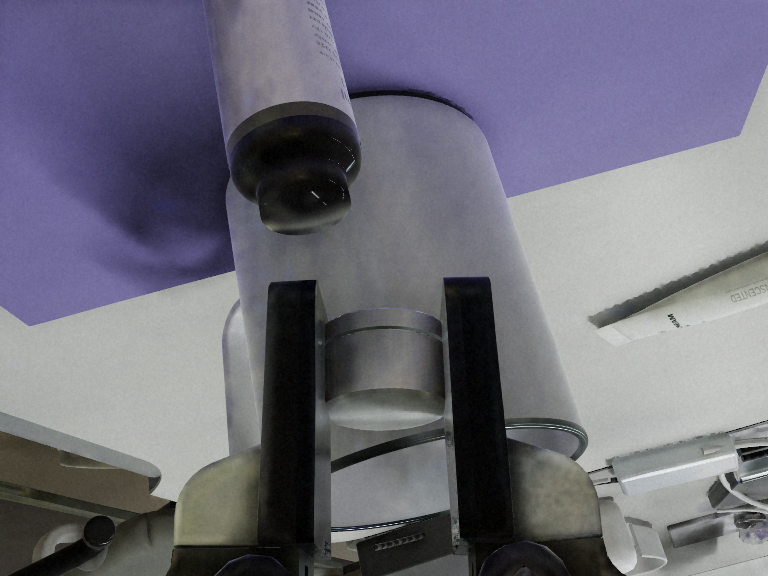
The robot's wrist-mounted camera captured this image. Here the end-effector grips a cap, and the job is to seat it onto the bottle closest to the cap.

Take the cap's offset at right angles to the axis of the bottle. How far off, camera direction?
5 mm too far from the camera.
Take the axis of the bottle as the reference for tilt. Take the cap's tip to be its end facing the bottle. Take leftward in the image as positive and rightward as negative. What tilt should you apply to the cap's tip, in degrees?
10.2°
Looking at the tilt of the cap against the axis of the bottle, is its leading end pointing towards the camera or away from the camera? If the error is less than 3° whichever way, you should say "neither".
neither
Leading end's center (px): [382, 334]
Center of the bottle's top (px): [306, 210]
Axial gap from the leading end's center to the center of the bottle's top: 24 mm
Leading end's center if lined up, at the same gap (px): [330, 333]
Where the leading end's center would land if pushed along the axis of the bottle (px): [355, 215]
